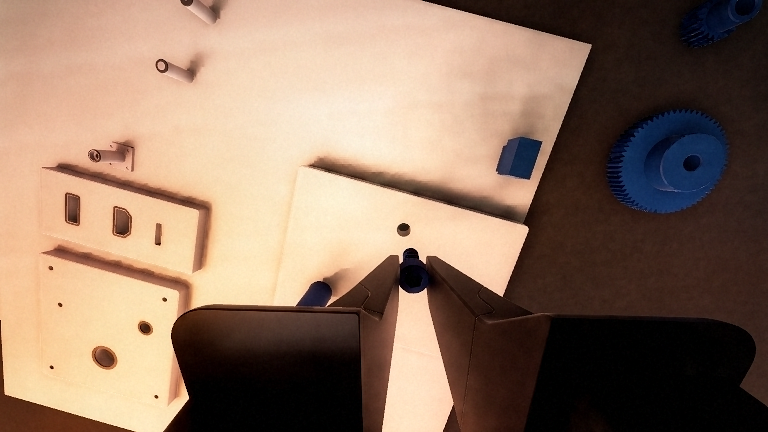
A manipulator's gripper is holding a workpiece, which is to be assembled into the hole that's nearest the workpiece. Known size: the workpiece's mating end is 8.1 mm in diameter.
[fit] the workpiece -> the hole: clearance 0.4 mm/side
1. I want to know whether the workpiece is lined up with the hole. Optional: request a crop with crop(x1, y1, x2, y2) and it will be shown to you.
crop(350, 190, 450, 290)
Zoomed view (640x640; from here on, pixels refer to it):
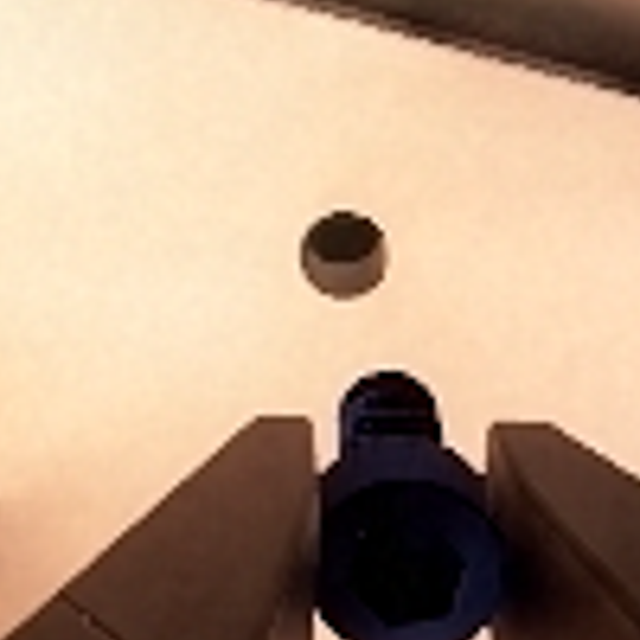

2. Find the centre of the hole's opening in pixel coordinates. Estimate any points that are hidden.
(344, 255)

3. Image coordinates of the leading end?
(387, 416)

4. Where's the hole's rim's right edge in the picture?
(389, 256)

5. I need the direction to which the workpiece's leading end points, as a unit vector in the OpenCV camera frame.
[0.06, -0.19, 0.98]

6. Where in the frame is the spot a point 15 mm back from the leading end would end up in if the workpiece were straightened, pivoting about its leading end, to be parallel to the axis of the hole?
(396, 488)

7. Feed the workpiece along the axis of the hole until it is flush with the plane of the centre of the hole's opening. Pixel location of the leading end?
(373, 299)

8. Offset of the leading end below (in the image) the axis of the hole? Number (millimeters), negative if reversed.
4.5

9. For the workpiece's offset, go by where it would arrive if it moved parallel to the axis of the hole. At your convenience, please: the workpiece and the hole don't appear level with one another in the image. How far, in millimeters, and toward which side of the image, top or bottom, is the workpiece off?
Toward the bottom, 4.5 mm

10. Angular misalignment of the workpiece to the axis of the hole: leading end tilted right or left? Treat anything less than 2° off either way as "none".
none
